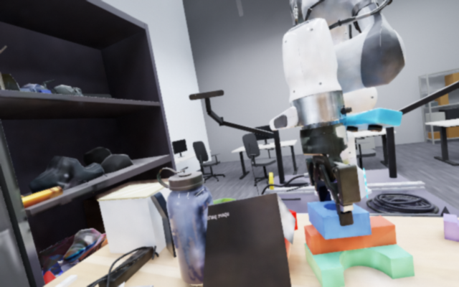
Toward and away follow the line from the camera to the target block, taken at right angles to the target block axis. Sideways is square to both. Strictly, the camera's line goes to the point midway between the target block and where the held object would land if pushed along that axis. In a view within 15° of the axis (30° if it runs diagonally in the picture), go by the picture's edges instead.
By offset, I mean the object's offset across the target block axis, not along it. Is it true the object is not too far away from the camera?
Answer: Yes
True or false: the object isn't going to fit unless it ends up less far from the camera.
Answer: False
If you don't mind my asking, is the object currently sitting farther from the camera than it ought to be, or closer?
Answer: closer
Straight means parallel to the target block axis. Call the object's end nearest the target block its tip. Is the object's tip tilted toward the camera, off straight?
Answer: Yes.
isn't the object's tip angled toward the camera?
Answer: yes
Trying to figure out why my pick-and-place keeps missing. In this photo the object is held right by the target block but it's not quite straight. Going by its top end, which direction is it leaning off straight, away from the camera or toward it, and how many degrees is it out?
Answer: Away from the camera, 4.7°
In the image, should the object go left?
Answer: No
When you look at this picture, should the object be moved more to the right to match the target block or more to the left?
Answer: right
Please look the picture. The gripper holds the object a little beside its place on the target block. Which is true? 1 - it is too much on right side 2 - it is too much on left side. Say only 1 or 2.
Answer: 2
